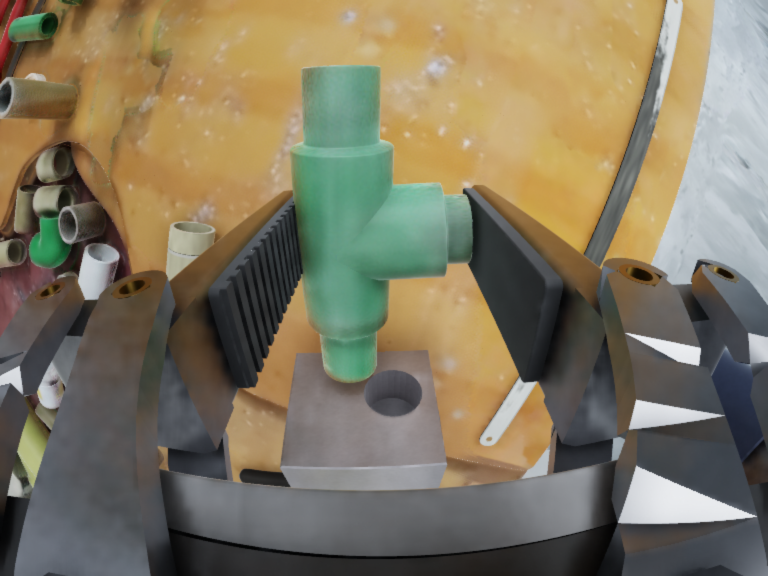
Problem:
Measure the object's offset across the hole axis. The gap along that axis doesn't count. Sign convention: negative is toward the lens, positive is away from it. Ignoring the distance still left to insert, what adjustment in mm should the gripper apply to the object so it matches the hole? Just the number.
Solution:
-1.9
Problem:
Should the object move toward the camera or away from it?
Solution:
toward
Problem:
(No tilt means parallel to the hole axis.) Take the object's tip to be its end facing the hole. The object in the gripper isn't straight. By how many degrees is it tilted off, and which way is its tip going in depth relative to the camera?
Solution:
4°, tip toward the camera
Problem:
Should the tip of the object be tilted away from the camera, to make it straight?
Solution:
Yes
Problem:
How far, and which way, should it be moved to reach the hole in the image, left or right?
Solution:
16.3 mm right
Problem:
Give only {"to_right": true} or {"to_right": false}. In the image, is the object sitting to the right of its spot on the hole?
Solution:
{"to_right": false}
